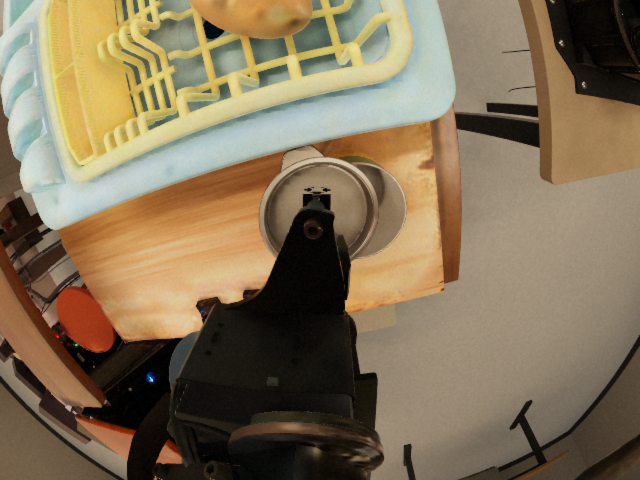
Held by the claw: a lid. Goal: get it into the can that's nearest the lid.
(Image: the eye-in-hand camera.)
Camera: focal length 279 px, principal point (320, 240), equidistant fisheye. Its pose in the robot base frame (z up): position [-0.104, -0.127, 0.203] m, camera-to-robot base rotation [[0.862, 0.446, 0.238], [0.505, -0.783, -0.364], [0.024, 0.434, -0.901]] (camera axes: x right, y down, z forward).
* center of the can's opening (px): (357, 213)
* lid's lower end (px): (318, 213)
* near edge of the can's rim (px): (346, 165)
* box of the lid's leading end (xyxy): [266, 162, 366, 259]
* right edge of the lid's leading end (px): (366, 198)
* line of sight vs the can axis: 22.2 deg
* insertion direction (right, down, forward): [-0.02, -0.43, 0.90]
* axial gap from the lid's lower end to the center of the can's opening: 11.8 mm
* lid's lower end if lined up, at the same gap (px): (360, 221)
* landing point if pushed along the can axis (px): (317, 206)
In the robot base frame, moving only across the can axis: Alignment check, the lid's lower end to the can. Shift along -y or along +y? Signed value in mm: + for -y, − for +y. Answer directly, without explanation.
-7.4
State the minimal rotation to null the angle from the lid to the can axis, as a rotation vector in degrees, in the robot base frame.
[6, -8, 0]
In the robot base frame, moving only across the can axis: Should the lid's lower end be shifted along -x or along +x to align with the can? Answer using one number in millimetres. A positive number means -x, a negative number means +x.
-22.0
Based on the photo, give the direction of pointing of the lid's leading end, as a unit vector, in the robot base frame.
[-0.14, -0.10, -0.98]
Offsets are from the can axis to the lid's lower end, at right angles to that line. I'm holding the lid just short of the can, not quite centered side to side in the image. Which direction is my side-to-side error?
Leftward.
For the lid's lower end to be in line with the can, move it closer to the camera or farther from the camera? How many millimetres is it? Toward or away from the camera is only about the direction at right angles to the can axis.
farther, 10.2 mm
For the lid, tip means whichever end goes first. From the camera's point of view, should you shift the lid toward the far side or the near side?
The far side
